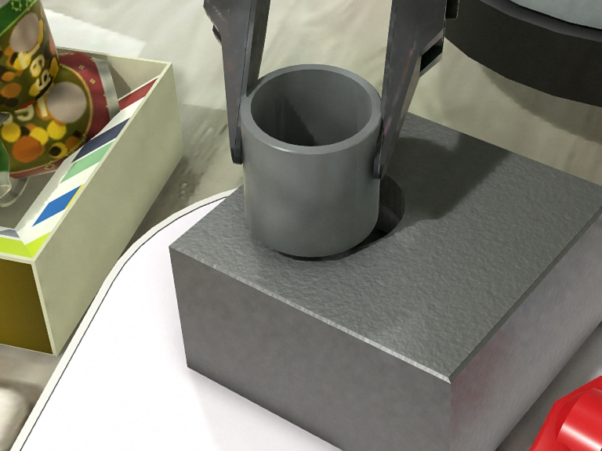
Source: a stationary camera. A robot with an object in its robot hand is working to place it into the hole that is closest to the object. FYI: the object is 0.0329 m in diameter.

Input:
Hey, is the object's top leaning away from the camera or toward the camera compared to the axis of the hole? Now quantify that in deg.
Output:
Toward, 4°
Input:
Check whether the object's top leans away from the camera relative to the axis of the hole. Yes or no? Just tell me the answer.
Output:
No
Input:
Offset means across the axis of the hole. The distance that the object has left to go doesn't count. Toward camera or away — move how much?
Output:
5.5 mm away from the camera.
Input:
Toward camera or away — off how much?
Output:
5.5 mm toward the camera.
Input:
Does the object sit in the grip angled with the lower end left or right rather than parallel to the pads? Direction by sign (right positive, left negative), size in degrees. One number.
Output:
0
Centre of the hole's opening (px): (338, 204)
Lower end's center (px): (311, 210)
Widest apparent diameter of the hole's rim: 134 px
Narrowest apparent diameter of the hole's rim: 85 px
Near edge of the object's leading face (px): (313, 258)
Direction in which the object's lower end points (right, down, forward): [0.01, 0.72, 0.69]
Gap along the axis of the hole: 3.2 mm
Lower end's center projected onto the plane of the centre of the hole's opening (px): (312, 220)
